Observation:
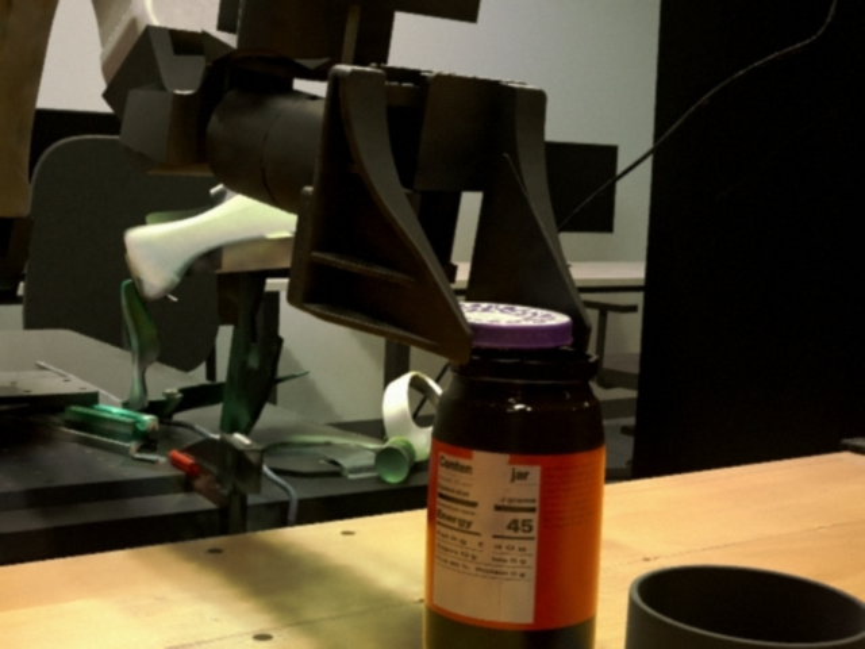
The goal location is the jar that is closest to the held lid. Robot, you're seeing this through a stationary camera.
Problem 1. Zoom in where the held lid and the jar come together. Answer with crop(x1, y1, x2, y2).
crop(220, 160, 660, 600)
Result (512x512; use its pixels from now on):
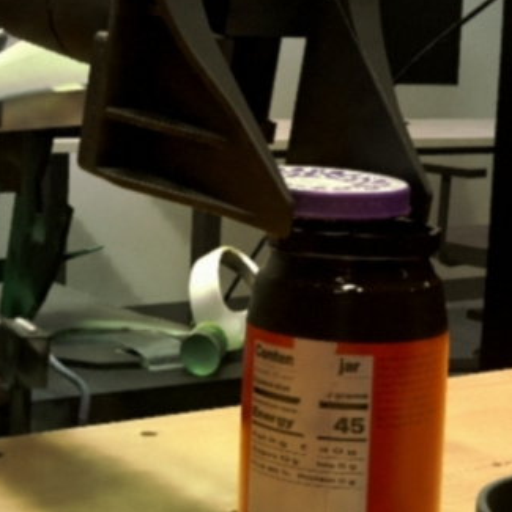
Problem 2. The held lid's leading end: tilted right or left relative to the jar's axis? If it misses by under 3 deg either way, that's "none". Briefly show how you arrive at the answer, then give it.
Leading end at (314, 204)
10 mm back along its center line: (316, 176)
If it were straight, that would be at (316, 176)
The difference has a component of 0.6 px right
At about 2.88 px/mm, that's 0.6 / 2.88 = 0.2 mm
Its tail end leans asin(0.2 / 10) = 1° that way, so its leading end points left
Final answer: none
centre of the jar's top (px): (353, 224)
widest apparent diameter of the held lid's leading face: 191 px
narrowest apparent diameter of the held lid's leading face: 28 px
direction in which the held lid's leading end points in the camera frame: [-0.06, 0.99, 0.14]
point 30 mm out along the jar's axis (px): (358, 138)
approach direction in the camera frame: [-0.04, 0.99, 0.11]
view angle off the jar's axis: 83 deg
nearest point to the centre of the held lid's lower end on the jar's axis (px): (354, 207)
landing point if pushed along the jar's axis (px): (313, 221)
